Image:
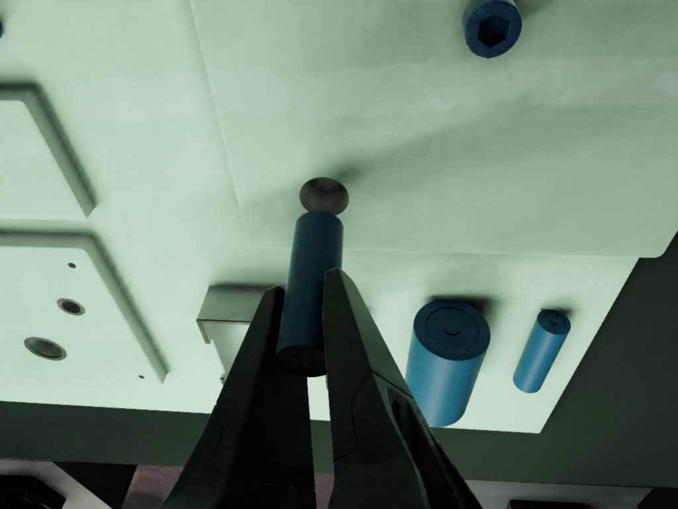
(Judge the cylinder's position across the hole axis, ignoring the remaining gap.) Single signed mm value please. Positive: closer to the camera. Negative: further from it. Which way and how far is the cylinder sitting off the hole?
-1.8

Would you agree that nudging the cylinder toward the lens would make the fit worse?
No

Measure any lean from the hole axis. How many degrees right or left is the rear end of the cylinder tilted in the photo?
2.9° right.

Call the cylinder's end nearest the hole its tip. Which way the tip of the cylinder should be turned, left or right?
It should be turned to the right.

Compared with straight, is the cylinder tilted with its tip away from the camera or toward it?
It's tilted with its tip toward the camera.
